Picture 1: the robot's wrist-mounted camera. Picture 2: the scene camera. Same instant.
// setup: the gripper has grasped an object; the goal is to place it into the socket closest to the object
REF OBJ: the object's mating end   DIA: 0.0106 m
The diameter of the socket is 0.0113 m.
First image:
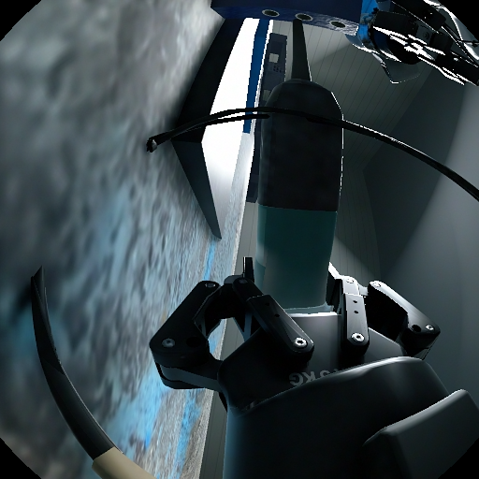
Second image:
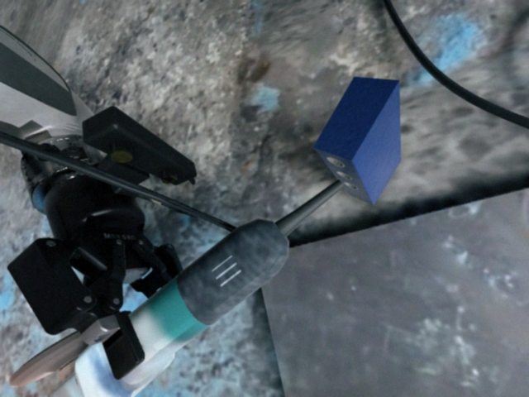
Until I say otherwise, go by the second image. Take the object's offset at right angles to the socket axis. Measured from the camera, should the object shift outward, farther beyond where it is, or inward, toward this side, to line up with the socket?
Inward

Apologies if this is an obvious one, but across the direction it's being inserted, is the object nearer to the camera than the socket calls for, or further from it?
further

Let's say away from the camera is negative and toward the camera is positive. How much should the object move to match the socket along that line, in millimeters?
+4 mm

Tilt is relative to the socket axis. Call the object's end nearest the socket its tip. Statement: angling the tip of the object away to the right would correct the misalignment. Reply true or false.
false

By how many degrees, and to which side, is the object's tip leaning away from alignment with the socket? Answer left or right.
21 degrees, right

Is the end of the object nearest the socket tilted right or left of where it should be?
right
